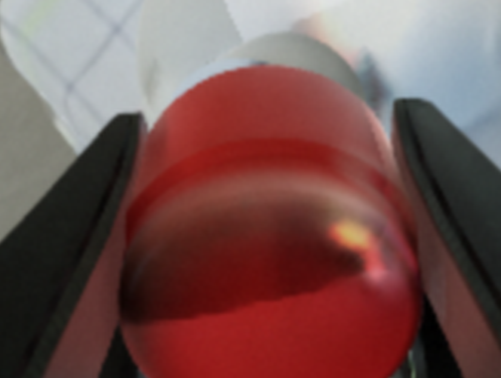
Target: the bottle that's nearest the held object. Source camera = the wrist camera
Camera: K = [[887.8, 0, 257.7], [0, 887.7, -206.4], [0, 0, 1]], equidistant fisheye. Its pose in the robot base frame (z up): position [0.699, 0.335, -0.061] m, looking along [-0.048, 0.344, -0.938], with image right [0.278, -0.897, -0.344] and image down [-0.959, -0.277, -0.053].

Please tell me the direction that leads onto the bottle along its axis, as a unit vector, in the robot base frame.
[0.00, 0.00, -1.00]
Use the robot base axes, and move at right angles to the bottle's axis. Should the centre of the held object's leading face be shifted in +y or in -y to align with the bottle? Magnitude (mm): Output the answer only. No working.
+y, 5.7 mm
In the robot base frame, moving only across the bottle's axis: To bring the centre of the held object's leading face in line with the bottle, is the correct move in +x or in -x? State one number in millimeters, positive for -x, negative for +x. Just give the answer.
+1.4
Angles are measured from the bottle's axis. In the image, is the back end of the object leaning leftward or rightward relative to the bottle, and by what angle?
Rightward, 20°
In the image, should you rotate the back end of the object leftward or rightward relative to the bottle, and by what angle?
Leftward, 20°
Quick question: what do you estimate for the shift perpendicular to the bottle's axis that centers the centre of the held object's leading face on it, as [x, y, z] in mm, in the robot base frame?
[-1.4, 5.7, 0.0]
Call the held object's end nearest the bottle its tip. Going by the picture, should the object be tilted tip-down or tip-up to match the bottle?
tip-down
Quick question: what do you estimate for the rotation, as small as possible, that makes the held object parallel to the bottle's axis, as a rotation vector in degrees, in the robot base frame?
[-21, -2, 0]
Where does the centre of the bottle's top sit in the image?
(246, 144)
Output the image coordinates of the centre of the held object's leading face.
(267, 176)
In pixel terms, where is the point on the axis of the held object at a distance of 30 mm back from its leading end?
(272, 329)
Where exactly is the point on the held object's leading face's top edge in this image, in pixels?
(267, 60)
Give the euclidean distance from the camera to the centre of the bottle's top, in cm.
11.1 cm
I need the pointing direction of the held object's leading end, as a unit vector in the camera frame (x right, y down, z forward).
[0.00, -0.02, 1.00]
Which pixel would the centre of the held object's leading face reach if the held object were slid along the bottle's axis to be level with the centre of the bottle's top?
(291, 152)
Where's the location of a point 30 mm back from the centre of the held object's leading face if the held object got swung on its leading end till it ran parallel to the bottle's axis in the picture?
(144, 294)
